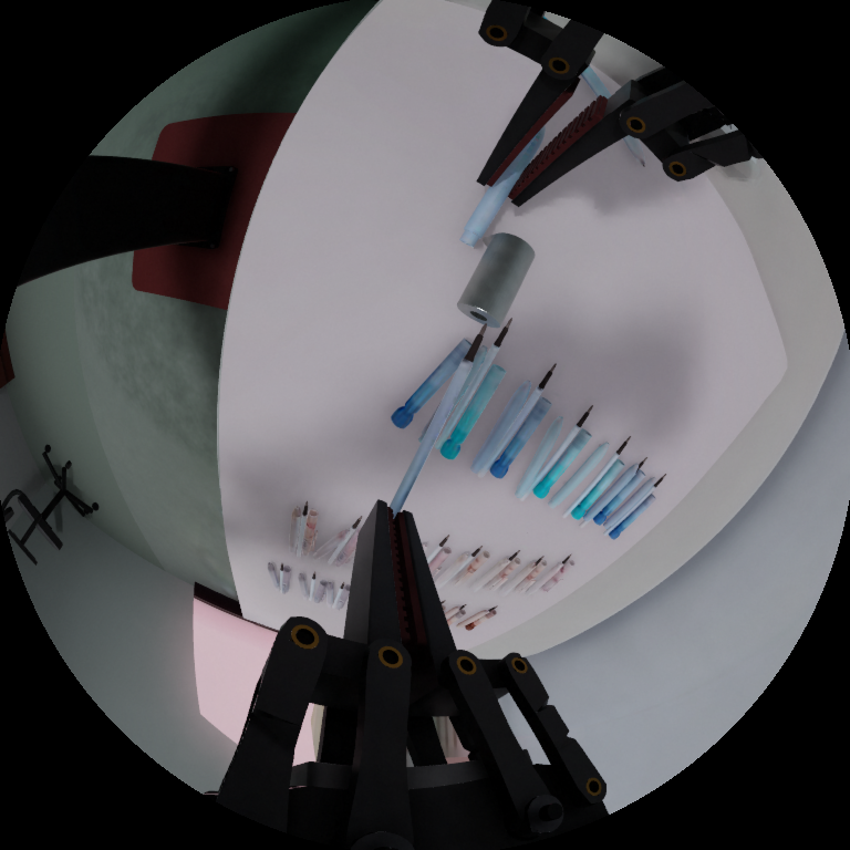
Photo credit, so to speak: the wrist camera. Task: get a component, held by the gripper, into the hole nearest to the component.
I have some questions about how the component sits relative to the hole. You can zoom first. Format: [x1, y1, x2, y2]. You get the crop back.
[430, 280, 550, 400]
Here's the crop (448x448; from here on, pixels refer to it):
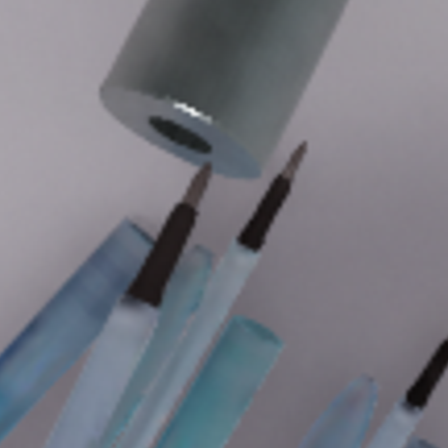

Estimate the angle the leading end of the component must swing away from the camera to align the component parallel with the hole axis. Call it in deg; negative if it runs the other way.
-8

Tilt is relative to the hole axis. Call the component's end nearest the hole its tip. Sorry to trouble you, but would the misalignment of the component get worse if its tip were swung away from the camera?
Yes

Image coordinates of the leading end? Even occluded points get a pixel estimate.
[209, 162]

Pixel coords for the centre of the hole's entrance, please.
[179, 135]

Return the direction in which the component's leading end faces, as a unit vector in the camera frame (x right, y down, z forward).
[0.44, -0.90, 0.00]

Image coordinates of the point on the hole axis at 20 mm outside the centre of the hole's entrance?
[109, 272]

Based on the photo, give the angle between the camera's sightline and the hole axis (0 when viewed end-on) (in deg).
75 deg

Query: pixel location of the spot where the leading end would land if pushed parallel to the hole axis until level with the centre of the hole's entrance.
[215, 150]
